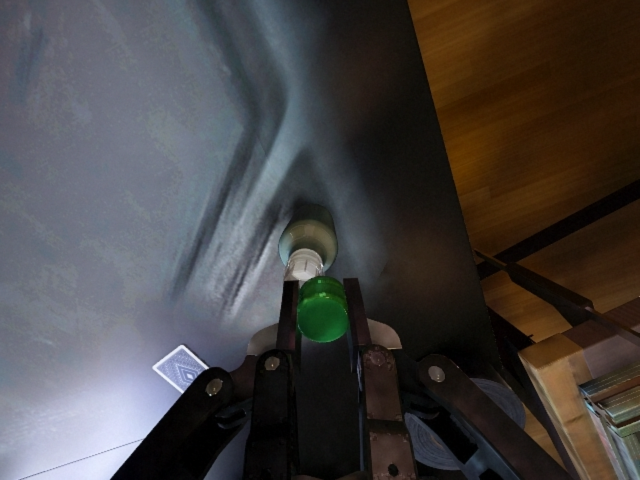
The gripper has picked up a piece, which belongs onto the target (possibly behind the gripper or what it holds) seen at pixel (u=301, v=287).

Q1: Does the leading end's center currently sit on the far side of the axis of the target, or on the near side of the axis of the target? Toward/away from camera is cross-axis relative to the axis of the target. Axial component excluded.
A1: far side
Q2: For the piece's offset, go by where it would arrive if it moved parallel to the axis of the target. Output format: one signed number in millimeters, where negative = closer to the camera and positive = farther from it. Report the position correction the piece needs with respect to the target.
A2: -1.4
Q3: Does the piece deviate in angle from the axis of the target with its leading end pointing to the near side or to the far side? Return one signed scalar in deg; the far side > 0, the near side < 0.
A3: 0
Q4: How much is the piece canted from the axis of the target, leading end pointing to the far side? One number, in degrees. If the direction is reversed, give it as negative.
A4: 0
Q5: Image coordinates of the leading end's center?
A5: [322, 297]
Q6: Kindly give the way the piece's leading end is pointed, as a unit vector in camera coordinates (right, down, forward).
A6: [0.01, -0.27, 0.96]
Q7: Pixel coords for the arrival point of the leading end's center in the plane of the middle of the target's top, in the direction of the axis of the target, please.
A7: [322, 291]
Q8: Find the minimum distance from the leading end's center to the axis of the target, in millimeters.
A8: 11.7 mm
